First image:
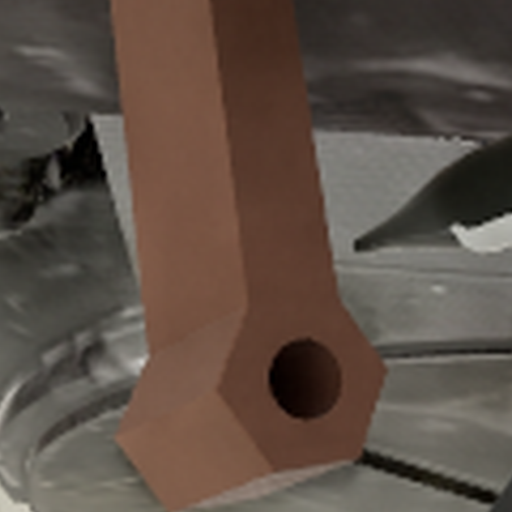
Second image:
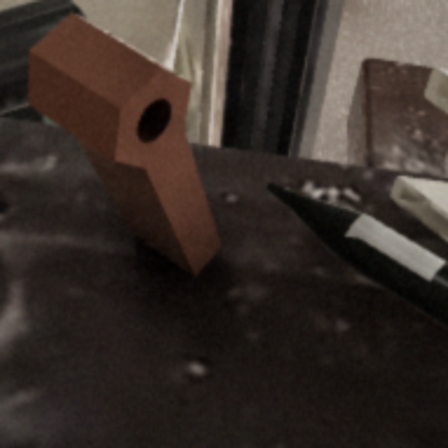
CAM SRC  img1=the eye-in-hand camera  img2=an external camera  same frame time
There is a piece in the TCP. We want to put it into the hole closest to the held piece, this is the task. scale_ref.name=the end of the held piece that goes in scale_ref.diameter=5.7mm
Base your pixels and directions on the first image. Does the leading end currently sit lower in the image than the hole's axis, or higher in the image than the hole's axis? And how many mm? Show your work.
Leading end at (360, 245), hole at (306, 379)
Gap along the axis ≈ 19.5 mm
Pushed straight in, it lands at (251, 301)
Its miss has a component of 93.7 px up in the image
Scale that way ≈ 10.08 px/mm
Offset = 93.7 / 10.08 = 9.3 mm
=> 9.3 mm higher

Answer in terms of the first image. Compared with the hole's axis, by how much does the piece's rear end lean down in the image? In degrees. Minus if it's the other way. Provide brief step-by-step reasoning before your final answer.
Leading end at (360, 245)
20 mm back along its center line: (496, 194)
If it were straight, that would be at (490, 179)
The difference has a component of 16.4 px down in the image
At about 11.64 px/mm, that's 16.4 / 11.64 = 1.4 mm
Its rear end leans asin(1.4 / 20) = 4° that way, so its leading end points up in the image
=> +4
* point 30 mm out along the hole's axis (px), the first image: (485, 299)
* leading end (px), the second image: (268, 185)
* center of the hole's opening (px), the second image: (154, 121)
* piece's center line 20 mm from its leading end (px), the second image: (364, 244)
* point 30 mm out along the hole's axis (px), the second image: (298, 212)
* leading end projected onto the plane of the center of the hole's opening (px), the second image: (183, 132)

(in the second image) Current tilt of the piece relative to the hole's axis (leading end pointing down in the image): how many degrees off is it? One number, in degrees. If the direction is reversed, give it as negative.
+1
